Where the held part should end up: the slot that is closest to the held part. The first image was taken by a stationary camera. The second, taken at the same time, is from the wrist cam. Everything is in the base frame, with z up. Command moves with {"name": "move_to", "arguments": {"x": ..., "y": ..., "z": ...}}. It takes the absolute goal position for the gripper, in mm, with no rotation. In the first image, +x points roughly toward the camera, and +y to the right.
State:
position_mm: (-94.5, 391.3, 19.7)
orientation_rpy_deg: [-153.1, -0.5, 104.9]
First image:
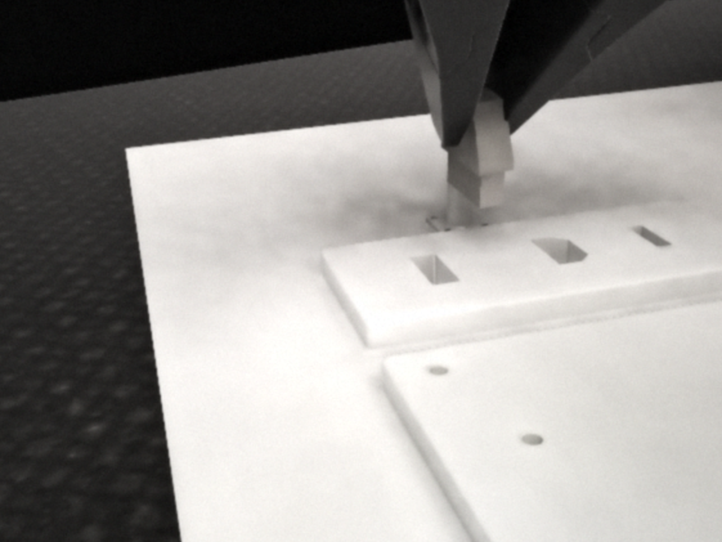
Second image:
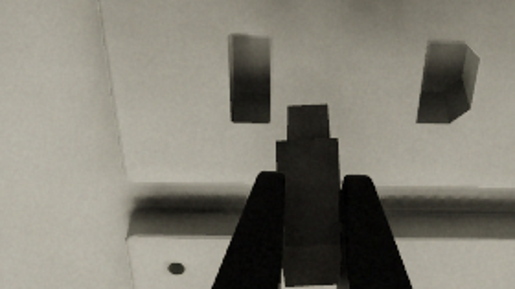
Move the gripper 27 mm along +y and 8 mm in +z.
{"name": "move_to", "arguments": {"x": -94.5, "y": 418.3, "z": 27.7}}
